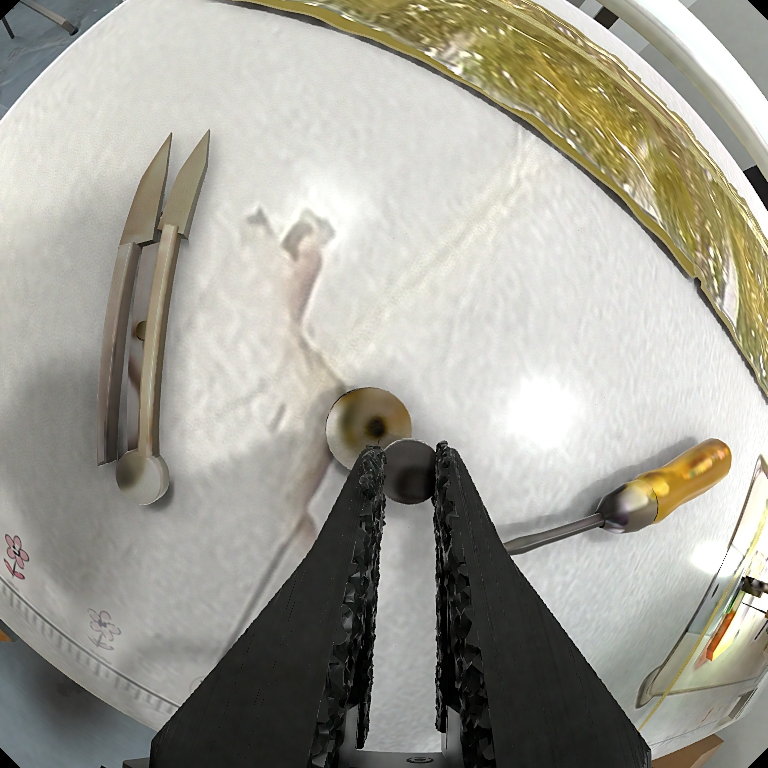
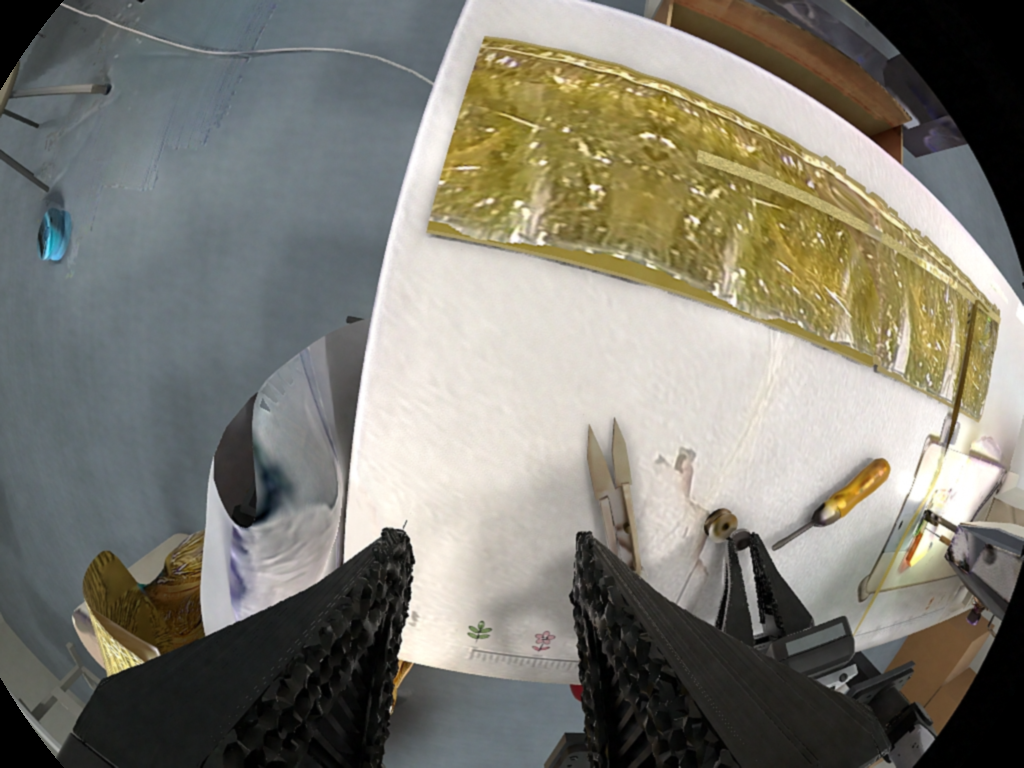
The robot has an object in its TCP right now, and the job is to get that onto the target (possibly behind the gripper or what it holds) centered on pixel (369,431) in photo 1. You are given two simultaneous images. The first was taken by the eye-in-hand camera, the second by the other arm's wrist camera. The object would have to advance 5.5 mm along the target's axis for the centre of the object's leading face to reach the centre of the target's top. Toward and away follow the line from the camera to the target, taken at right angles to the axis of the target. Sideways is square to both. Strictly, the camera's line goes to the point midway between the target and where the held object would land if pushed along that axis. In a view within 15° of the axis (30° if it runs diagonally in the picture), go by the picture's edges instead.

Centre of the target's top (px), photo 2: x=723, y=528
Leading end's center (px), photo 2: x=739, y=538

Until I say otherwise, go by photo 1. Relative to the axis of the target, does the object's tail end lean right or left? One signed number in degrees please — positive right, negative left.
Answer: -14

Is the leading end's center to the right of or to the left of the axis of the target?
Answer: Right

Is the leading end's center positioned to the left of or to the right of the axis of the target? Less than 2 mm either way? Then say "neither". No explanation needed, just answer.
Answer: Right
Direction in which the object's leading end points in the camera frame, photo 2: [0.21, -0.23, 0.95]
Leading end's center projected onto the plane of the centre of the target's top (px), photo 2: x=735, y=534

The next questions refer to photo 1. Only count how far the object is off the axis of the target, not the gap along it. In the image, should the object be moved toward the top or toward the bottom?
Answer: Top

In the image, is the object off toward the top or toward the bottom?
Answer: Bottom
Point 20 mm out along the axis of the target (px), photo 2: x=737, y=542
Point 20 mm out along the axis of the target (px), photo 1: x=382, y=441
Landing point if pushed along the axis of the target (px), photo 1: x=404, y=465
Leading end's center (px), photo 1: x=409, y=469
